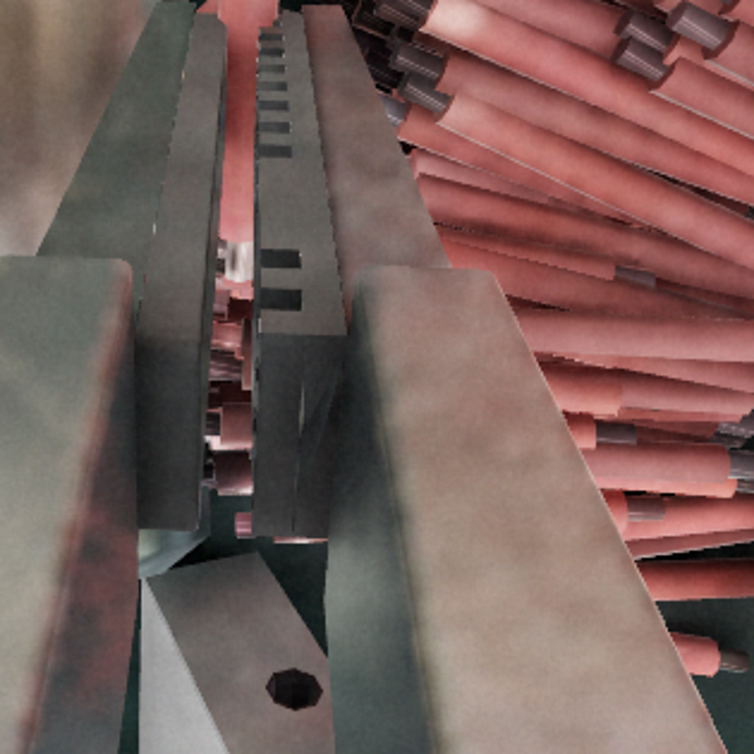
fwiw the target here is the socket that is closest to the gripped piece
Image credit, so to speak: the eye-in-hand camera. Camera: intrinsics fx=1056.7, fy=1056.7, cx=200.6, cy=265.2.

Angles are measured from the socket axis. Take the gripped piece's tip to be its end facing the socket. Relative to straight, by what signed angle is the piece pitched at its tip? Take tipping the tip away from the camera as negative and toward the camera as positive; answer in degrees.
-6.9°
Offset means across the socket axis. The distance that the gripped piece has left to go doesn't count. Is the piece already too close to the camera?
Yes
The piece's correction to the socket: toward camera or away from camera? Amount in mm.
Away from camera, 2.2 mm.
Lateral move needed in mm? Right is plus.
9.0 mm
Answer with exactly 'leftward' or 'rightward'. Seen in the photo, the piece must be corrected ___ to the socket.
rightward
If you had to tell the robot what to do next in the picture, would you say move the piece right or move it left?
I'd say move it right.
